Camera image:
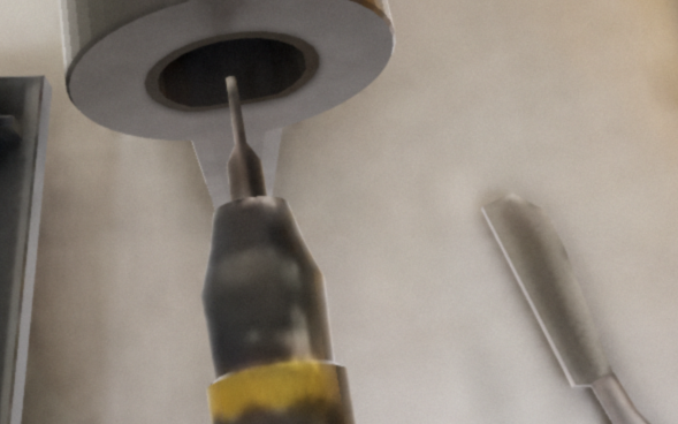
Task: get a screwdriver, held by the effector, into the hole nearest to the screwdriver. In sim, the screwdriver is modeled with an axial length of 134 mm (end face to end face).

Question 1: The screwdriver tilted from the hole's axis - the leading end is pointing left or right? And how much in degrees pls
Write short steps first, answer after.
Leading end at (230, 78)
30 mm back along its center line: (267, 325)
If it were straight, that would be at (271, 324)
The difference has a component of 3.6 px left
At about 9.21 px/mm, that's 3.6 / 9.21 = 0.4 mm
Its rear end leans asin(0.4 / 30) = 1° that way, so its leading end points right
Final answer: Right, 1°
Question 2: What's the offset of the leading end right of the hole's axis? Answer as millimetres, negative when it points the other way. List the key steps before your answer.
Leading end at (230, 78), hole at (232, 75)
Gap along the axis ≈ 1.5 mm
Pushed straight in, it lands at (229, 67)
Its miss has a component of 1.9 px left
Scale that way ≈ 8.18 px/mm
Offset = 1.9 / 8.18 = 0.2 mm
Final answer: -0.2
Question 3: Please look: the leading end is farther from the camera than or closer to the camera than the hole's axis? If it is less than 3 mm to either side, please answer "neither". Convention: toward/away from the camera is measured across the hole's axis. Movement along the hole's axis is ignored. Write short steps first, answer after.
Leading end at (230, 78), hole at (232, 75)
Gap along the axis ≈ 1.5 mm
Pushed straight in, it lands at (229, 67)
Its miss has a component of 8.3 px closer to the camera
Scale that way ≈ 3.56 px/mm
Offset = 8.3 / 3.56 = 2.3 mm
Final answer: neither
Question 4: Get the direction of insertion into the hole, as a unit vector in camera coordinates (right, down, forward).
[-0.14, -0.90, 0.42]
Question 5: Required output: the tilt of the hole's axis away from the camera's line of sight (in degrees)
64°
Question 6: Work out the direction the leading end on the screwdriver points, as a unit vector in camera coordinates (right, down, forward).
[-0.13, -0.90, 0.42]
